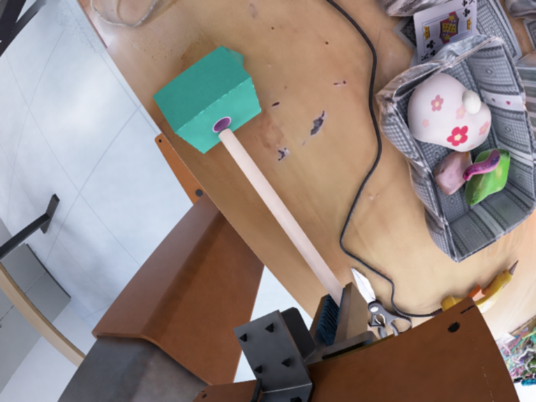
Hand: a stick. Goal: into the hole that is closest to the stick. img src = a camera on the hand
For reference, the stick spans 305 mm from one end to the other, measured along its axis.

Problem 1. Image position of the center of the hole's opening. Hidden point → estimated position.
(221, 124)
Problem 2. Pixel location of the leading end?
(224, 132)
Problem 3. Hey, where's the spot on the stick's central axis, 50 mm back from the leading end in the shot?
(260, 183)
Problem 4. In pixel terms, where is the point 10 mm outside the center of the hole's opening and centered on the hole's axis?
(228, 134)
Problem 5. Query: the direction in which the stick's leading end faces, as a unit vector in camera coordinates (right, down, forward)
[-0.57, -0.81, 0.14]
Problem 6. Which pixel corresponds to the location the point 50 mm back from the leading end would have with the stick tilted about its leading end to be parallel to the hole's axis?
(260, 183)
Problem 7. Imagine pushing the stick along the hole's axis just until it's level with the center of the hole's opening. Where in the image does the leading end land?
(222, 130)
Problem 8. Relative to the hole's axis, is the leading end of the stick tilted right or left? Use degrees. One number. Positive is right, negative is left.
0
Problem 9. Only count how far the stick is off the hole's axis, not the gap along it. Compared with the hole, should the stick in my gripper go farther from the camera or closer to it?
It should go closer to the camera.
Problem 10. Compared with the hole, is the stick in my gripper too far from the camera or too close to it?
It's too far from the camera.
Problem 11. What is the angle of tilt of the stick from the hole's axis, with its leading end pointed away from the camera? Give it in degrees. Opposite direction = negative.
1
